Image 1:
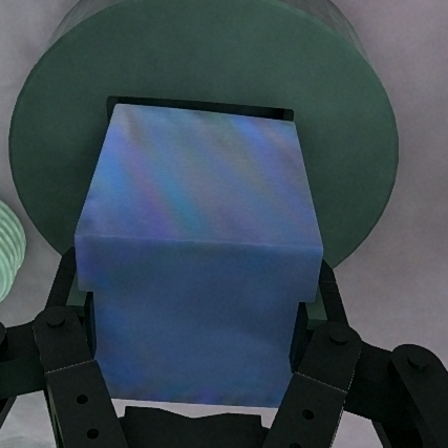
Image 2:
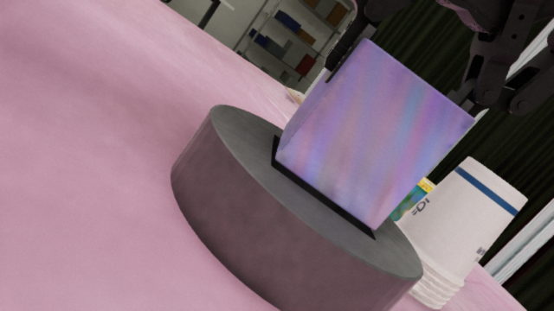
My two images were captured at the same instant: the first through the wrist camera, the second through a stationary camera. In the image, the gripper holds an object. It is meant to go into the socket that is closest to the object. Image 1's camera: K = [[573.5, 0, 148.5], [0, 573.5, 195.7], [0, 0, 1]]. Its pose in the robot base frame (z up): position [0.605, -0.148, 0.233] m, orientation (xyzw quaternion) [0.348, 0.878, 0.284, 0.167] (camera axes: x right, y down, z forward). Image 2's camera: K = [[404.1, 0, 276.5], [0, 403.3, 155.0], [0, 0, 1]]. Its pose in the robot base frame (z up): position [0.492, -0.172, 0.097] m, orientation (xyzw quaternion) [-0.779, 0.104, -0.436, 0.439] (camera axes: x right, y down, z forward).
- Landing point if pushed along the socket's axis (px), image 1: [198, 181]
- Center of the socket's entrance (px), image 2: [319, 181]
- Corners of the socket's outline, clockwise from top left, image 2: [274, 134], [355, 192], [376, 241], [267, 164]
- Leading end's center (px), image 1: [198, 190]
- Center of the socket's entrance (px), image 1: [196, 181]
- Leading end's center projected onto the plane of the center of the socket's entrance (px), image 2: [318, 180]
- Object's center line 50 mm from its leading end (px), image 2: [377, 107]
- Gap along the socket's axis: 6.4 mm
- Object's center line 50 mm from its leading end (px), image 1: [197, 270]

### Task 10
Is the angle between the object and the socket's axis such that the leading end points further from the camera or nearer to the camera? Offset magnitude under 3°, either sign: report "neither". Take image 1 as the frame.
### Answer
Further

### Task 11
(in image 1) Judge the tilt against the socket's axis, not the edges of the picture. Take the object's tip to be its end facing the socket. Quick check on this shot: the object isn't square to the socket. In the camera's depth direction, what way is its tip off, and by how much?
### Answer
Away from the camera, 5.3°

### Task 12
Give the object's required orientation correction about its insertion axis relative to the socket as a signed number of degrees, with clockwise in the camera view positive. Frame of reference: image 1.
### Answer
-2.2°

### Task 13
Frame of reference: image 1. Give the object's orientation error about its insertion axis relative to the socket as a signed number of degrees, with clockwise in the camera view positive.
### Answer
2.2°
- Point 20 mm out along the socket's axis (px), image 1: [194, 211]
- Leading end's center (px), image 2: [324, 172]

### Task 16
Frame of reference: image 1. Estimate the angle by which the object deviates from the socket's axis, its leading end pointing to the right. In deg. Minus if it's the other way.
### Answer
-1.2

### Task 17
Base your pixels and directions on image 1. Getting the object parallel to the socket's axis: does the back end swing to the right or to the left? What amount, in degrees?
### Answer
Left, 1.2°
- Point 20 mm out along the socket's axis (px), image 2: [339, 156]
